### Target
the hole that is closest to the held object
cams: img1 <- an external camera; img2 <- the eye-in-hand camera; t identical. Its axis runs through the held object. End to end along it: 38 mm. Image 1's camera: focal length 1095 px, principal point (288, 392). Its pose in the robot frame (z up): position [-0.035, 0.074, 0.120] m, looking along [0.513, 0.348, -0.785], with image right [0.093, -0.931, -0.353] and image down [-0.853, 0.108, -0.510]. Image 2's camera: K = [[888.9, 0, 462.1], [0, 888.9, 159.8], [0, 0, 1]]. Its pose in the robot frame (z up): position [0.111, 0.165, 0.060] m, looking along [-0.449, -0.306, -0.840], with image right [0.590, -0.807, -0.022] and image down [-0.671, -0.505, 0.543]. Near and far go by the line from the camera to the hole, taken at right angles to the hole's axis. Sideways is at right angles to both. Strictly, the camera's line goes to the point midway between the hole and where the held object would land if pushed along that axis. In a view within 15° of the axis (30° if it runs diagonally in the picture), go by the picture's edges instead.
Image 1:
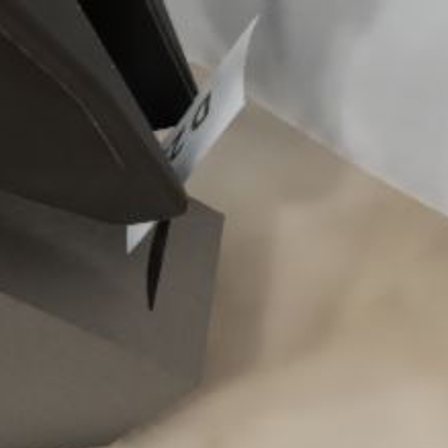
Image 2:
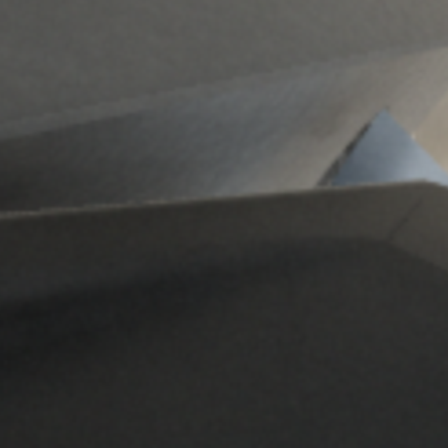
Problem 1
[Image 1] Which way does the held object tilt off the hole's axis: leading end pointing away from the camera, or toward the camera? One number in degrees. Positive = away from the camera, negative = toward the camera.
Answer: 2.3
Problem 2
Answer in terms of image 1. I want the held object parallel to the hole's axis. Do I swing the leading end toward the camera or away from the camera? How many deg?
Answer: Toward, 2.3°
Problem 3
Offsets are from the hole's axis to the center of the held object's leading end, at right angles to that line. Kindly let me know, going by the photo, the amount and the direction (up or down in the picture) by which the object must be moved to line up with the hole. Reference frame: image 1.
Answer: Down, 8.3 mm
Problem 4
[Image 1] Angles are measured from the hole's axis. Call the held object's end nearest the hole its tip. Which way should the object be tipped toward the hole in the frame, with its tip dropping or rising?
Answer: rising
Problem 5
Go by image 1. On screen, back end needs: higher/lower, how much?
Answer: Lower, 6.4°
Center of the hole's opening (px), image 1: (155, 258)
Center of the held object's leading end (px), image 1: (130, 209)
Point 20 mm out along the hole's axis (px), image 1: (227, 198)
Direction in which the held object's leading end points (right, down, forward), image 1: [-0.52, 0.42, 0.75]
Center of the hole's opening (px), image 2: (315, 192)
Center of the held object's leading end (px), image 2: (313, 199)
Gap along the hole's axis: 2.5 mm
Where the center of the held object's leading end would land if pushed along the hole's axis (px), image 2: (290, 173)
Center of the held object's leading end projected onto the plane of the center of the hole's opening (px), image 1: (122, 217)
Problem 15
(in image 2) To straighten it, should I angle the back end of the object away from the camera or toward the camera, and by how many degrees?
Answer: Away from the camera, 6.0 degrees
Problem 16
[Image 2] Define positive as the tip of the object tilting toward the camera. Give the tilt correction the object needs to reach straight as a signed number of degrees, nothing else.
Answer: 6.0
